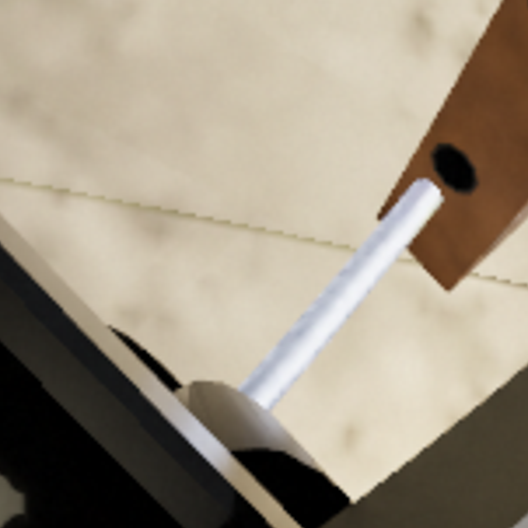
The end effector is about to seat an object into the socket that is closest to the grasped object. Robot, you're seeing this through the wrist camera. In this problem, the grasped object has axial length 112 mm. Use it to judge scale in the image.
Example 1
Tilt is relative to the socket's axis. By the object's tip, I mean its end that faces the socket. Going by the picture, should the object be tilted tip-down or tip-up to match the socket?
tip-down
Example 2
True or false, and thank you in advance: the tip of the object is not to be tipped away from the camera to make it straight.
True
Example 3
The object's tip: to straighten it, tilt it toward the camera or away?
Toward, by 5°.
